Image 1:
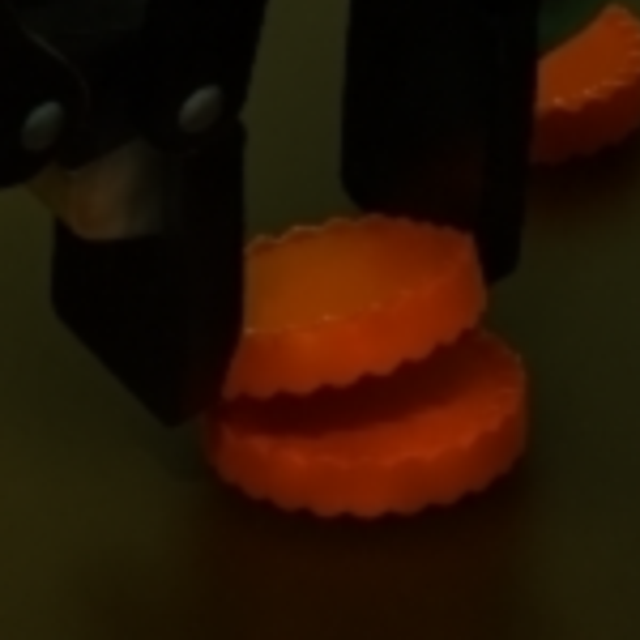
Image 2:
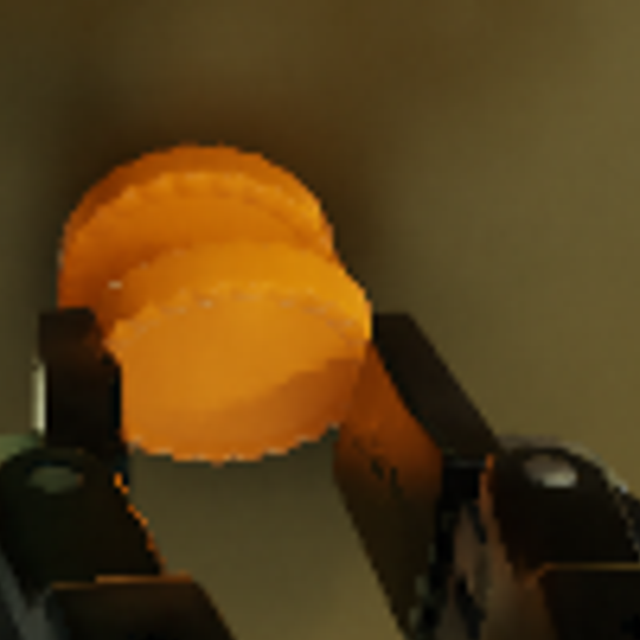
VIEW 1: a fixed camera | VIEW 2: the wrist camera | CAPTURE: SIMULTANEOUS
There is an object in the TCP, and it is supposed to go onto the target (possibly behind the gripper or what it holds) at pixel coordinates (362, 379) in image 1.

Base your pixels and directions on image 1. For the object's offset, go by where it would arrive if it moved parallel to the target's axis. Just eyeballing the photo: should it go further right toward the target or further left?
It should go further right.

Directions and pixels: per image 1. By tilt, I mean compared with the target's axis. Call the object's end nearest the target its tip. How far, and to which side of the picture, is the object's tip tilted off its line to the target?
11° to the right

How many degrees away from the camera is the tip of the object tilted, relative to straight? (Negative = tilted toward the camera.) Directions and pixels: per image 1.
-9°

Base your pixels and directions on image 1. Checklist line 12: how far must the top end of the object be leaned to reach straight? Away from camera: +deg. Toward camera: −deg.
-9°
